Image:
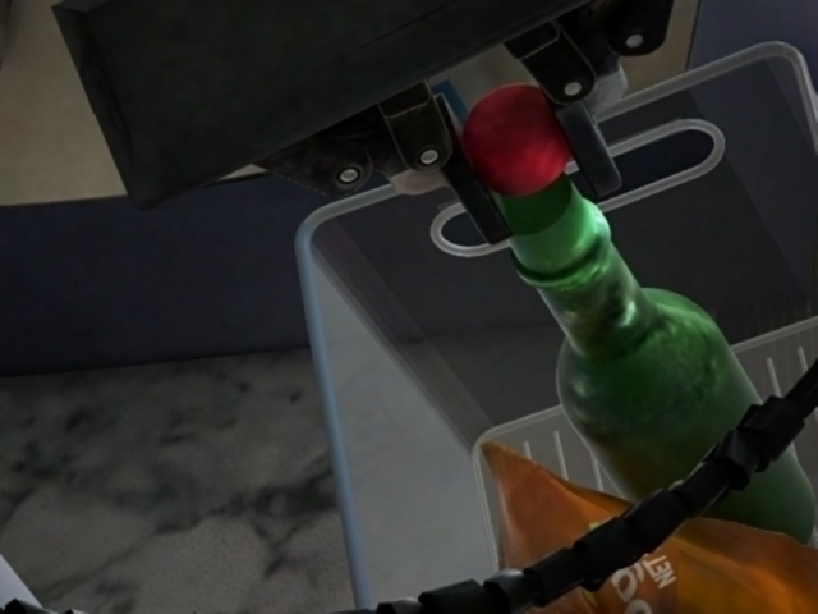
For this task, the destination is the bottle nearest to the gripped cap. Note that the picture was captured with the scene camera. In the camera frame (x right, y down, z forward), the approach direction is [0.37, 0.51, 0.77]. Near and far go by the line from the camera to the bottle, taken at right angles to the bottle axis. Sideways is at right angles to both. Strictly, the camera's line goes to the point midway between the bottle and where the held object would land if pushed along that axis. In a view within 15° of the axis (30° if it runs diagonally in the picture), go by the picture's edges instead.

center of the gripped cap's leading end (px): (526, 155)
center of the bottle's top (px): (531, 199)
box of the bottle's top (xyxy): [492, 163, 571, 235]
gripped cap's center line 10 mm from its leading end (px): (511, 132)
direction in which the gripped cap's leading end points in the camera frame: [0.37, 0.51, 0.77]
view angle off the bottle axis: 40°
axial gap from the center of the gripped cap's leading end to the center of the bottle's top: 17.2 mm
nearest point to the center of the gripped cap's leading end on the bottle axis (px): (507, 160)
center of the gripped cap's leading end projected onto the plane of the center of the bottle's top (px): (550, 193)

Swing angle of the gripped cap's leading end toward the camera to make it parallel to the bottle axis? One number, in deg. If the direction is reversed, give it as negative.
0

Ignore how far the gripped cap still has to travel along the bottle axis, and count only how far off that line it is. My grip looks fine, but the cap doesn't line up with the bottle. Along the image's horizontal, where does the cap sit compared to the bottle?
To the right of it.
